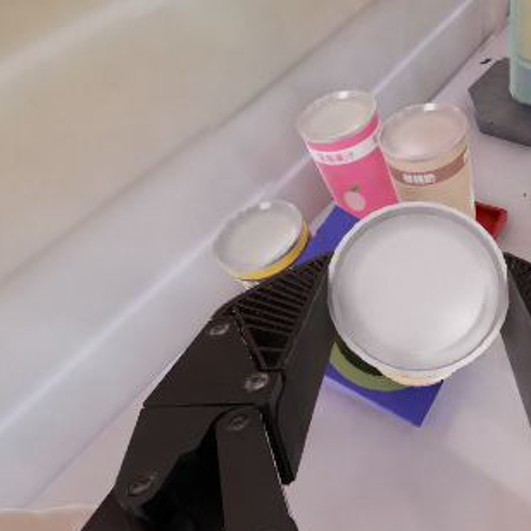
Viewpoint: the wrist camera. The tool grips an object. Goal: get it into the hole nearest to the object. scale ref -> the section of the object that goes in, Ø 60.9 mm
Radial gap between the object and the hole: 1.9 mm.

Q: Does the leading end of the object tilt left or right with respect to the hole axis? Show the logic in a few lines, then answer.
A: Leading end at (418, 332)
50 mm back along its center line: (418, 312)
If it were straight, that would be at (436, 321)
The difference has a component of 17.6 px left
At about 2.2 px/mm, that's 17.6 / 2.2 = 8.0 mm
Its back end leans asin(8.0 / 50) = 9° that way, so its leading end points right
So: right

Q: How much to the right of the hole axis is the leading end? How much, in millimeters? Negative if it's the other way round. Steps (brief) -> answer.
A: Leading end at (418, 332), hole at (388, 320)
Gap along the axis ≈ 5.9 mm
Pushed straight in, it lands at (416, 333)
Its miss has a component of 27.9 px right
Scale that way ≈ 1.7 px/mm
Offset = 27.9 / 1.7 = 16.4 mm
So: 16.4

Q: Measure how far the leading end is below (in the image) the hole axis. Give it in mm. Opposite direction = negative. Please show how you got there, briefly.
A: Leading end at (418, 332), hole at (388, 320)
Gap along the axis ≈ 5.9 mm
Pushed straight in, it lands at (416, 333)
Its miss has a component of 12.0 px toward the bottom of the picture
Scale that way ≈ 1.7 px/mm
Offset = 12.0 / 1.7 = 7.1 mm
So: 7.1
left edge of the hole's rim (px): (331, 319)
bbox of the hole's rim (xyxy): [331, 267, 442, 376]
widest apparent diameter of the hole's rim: 112 px
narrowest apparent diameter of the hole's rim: 109 px
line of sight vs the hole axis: 9°
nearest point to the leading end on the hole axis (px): (389, 319)
